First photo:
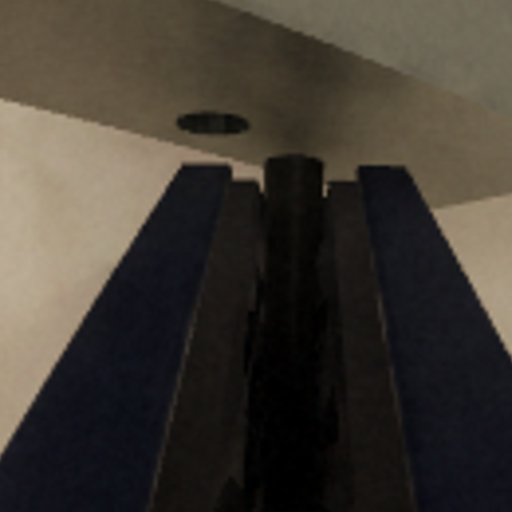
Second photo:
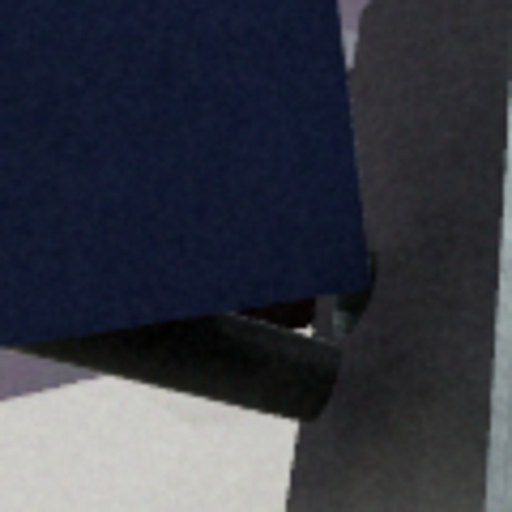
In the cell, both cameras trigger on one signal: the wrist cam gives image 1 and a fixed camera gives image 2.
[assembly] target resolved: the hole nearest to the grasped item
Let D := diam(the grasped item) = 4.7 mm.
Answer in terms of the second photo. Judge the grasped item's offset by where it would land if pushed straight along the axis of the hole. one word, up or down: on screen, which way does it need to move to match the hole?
up
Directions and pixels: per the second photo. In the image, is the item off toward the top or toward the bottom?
Bottom
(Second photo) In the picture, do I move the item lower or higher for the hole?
Move it higher in the picture.
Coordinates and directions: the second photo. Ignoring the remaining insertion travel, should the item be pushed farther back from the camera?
Yes.
